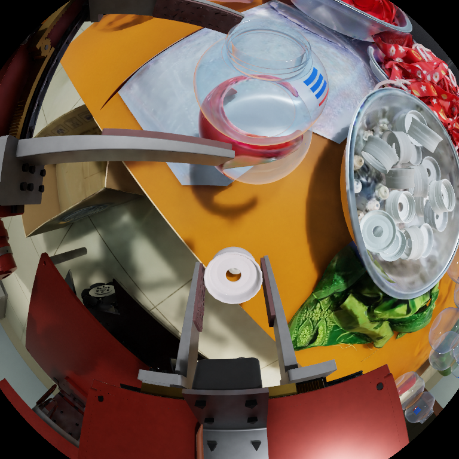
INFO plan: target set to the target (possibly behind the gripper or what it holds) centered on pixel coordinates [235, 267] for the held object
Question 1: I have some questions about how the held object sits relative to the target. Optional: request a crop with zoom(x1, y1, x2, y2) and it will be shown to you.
zoom(190, 220, 290, 320)
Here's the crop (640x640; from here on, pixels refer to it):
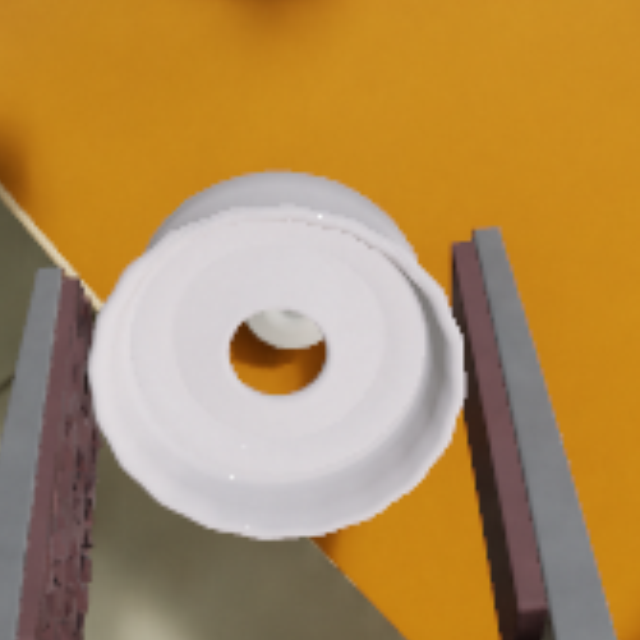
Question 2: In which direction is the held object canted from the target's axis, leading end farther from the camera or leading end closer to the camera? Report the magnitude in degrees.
6° closer
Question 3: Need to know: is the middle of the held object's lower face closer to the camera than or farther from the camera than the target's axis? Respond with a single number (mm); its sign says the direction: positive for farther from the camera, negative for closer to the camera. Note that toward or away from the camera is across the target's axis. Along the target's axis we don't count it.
-7.1
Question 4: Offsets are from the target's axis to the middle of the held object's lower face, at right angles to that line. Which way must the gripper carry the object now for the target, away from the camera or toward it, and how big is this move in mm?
Away from the camera, 7.1 mm.
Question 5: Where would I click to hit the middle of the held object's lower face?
(278, 310)
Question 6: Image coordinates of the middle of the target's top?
(291, 302)
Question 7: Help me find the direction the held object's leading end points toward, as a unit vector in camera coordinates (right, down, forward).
[0.03, -0.21, 0.98]
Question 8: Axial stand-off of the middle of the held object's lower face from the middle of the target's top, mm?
26.7 mm
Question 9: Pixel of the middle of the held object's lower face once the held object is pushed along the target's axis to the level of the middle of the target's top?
(283, 260)
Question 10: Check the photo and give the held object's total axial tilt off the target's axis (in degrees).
6
